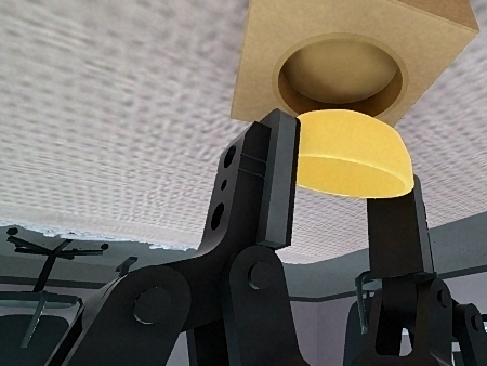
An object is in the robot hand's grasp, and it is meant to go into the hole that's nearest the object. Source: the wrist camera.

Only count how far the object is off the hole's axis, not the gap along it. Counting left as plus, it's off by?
-2.2 mm
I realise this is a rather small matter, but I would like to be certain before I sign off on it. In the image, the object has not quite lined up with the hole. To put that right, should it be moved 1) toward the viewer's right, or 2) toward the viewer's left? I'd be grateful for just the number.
2
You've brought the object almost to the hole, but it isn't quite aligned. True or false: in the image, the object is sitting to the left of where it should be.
False
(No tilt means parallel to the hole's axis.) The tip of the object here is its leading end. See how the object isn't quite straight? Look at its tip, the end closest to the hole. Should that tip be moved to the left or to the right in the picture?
Left
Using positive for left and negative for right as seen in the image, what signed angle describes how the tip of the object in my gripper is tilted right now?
-11°
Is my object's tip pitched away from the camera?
No.
